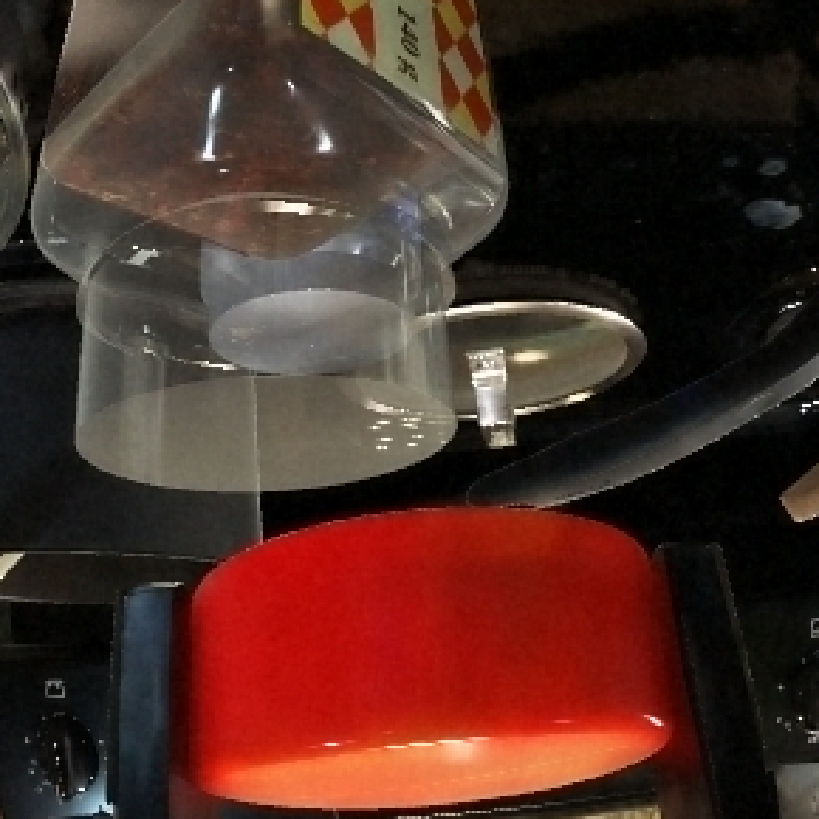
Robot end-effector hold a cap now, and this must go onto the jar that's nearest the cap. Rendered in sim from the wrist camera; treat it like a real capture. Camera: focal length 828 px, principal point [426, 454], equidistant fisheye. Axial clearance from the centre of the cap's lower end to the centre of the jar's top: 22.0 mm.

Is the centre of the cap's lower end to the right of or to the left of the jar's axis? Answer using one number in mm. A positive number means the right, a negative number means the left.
18.5
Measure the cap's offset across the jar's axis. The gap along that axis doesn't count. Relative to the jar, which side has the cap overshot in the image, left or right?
Right
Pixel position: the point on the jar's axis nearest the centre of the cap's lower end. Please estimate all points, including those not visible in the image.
[274, 614]
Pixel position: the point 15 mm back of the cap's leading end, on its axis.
[431, 721]
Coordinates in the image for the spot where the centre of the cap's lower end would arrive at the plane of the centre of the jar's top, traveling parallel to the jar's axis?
[407, 432]
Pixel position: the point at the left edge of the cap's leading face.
[195, 610]
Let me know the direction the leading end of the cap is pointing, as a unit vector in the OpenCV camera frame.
[-0.08, -0.87, 0.49]
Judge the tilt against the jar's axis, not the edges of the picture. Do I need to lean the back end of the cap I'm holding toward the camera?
No.
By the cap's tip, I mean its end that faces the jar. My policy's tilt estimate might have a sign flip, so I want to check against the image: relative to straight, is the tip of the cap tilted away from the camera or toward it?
The tip is tilted away from the camera.
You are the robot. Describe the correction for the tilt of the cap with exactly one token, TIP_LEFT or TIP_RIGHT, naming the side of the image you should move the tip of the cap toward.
TIP_LEFT
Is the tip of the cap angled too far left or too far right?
Too far right
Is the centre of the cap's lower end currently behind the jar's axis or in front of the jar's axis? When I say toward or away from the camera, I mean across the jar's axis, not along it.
in front
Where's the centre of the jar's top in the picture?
[266, 447]
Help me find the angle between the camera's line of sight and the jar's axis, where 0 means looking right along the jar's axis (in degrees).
73
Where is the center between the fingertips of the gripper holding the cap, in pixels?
[418, 571]
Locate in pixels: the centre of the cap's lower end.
[421, 602]
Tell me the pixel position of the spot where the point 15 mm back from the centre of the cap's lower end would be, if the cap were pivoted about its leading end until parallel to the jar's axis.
[432, 723]
